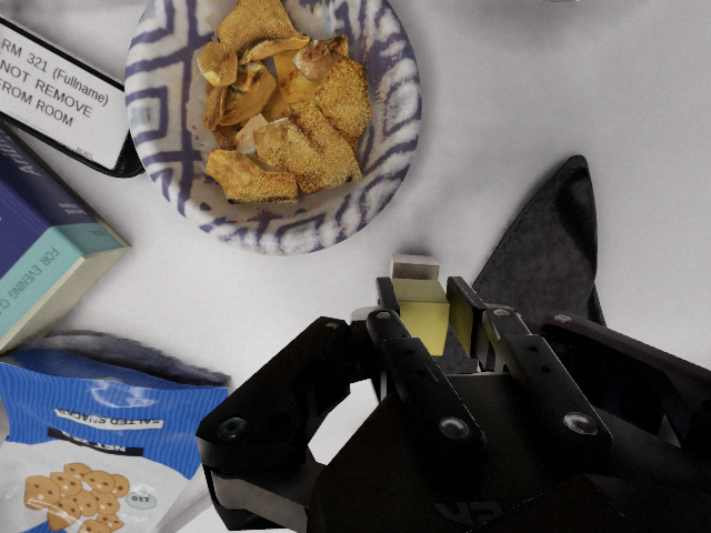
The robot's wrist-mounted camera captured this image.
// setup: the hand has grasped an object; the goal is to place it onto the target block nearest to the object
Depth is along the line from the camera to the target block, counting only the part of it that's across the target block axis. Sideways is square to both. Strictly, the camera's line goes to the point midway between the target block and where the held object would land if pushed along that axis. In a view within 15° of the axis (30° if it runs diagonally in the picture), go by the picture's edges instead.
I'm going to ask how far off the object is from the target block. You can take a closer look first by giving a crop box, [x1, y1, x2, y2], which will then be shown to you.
[350, 230, 470, 350]
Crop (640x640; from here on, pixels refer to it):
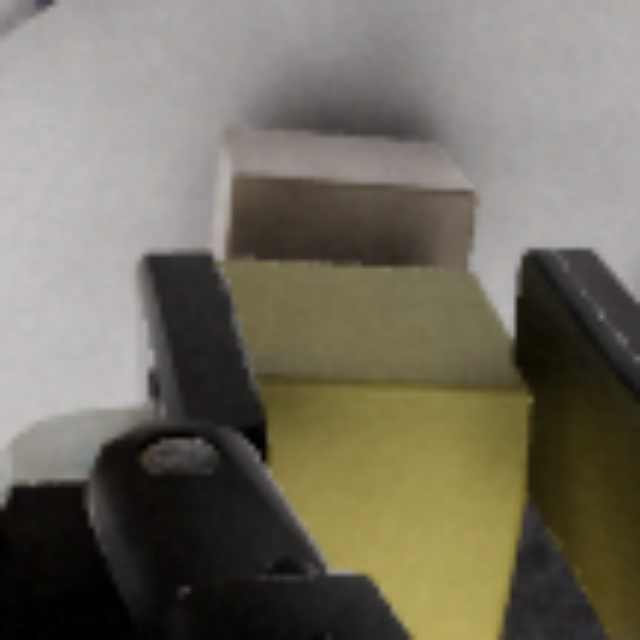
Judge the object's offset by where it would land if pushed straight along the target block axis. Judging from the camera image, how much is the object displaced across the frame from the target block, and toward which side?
7.8 mm toward the left
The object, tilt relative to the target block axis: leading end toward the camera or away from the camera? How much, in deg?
Toward, 8 degrees
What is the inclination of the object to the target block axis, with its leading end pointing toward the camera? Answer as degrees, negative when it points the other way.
8
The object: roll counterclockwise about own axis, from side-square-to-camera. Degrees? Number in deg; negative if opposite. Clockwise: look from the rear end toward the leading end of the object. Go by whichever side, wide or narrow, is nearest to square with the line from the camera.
-26
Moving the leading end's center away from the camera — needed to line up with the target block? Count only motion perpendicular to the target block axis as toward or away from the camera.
No
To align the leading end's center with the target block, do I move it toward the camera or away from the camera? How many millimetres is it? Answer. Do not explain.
Toward, 5.8 mm
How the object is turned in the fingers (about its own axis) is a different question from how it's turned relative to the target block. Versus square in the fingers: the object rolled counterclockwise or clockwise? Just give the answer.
Clockwise
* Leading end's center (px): (315, 392)
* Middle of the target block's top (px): (345, 279)
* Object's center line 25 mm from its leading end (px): (363, 511)
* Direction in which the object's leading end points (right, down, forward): [-0.03, -0.34, 0.94]
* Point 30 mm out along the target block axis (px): (389, 362)
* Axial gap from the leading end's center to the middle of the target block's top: 12.9 mm
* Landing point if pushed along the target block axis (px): (300, 355)
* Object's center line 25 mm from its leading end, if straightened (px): (349, 478)
